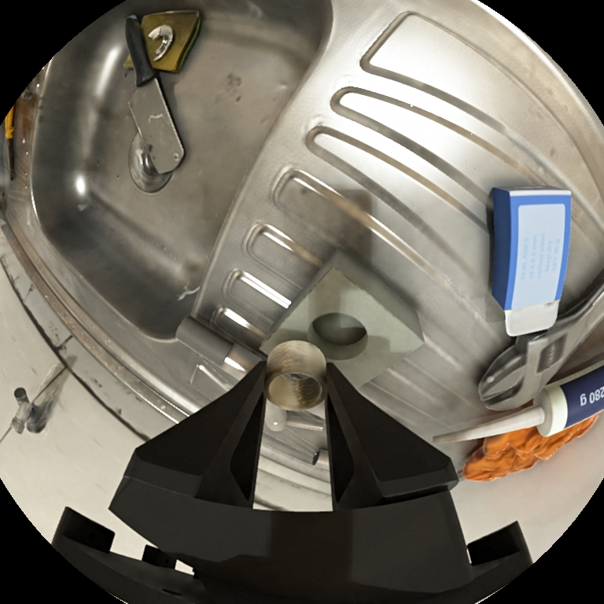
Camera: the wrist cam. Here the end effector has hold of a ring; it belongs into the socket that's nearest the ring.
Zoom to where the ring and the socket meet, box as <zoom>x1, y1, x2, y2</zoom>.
<zoom>210, 250, 410, 450</zoom>
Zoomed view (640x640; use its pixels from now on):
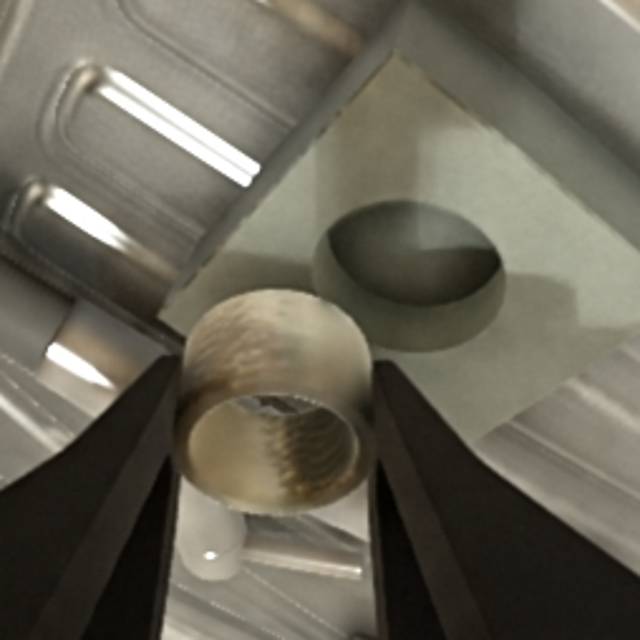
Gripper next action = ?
Swing the ring's rear end 12° to the left and 7° away from the viewer, pivoting on its leading end. Move the ring 16.5 mm to the right and 13.5 mm toward the viewer. Then slide it straight in.
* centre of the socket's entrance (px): (407, 282)
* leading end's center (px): (277, 360)
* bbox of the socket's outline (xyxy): [311, 200, 506, 353]
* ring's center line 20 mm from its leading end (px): (273, 454)
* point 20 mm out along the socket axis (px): (389, 373)
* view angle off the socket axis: 40°
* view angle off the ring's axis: 42°
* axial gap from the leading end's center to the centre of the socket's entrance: 11.4 mm
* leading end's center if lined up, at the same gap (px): (398, 331)
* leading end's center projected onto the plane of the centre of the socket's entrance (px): (294, 314)
